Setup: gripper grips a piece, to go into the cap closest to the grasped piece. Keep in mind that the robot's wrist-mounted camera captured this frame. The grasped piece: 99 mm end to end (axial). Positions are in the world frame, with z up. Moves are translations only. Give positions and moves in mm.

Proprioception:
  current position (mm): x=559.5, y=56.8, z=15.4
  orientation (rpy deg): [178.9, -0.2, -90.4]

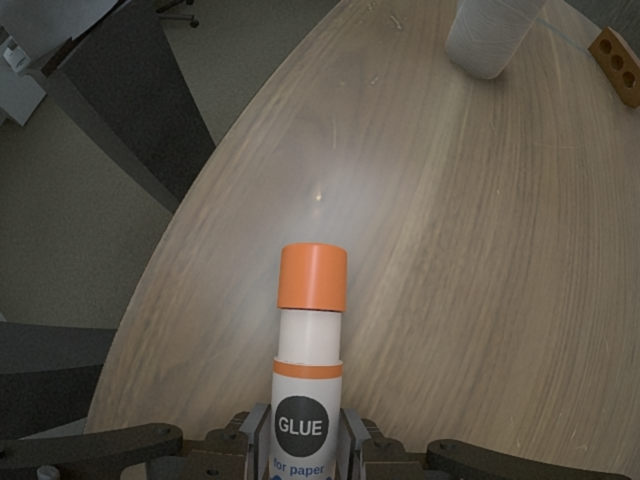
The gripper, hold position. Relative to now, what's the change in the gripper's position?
x=0.0, y=0.0, z=0.0
